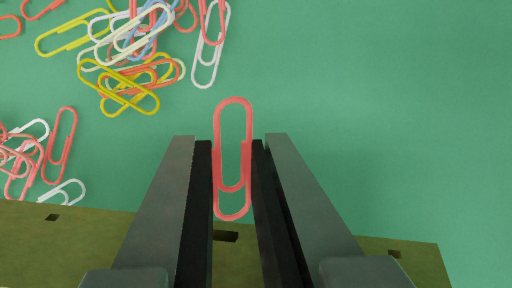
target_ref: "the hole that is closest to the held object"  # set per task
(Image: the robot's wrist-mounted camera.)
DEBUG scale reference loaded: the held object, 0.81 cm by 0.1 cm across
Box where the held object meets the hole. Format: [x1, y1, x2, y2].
[70, 18, 340, 288]
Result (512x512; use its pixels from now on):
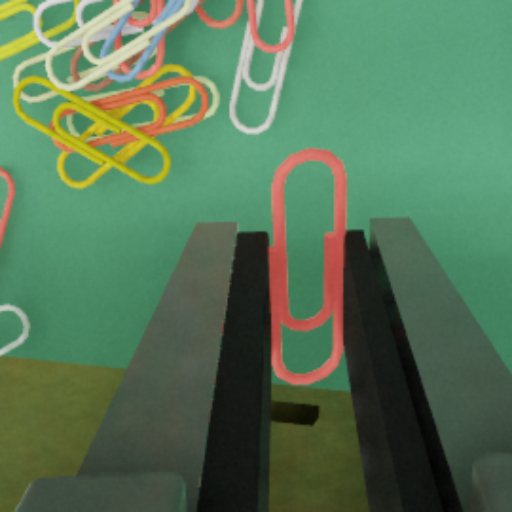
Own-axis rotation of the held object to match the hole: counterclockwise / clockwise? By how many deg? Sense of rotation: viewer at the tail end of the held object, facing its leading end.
clockwise, 29 degrees
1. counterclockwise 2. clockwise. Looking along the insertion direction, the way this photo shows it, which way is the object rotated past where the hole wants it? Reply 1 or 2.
1
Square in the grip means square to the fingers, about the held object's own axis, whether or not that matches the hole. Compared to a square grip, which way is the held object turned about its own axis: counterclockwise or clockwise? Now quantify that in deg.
counterclockwise, 15 degrees
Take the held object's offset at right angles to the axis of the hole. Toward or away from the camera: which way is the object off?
Toward the camera
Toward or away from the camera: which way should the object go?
Away from the camera
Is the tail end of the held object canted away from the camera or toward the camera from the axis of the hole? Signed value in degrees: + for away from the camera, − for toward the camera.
-5
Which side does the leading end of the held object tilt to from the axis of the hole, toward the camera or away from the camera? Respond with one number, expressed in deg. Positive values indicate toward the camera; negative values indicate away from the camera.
-5
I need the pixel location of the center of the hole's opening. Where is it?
(273, 411)
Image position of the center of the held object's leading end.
(308, 383)
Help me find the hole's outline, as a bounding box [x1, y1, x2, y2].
[227, 397, 319, 425]
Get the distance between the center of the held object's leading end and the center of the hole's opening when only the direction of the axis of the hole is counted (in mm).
5.9 mm
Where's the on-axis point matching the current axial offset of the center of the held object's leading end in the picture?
(271, 368)
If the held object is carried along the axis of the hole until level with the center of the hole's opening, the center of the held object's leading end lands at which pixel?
(309, 426)
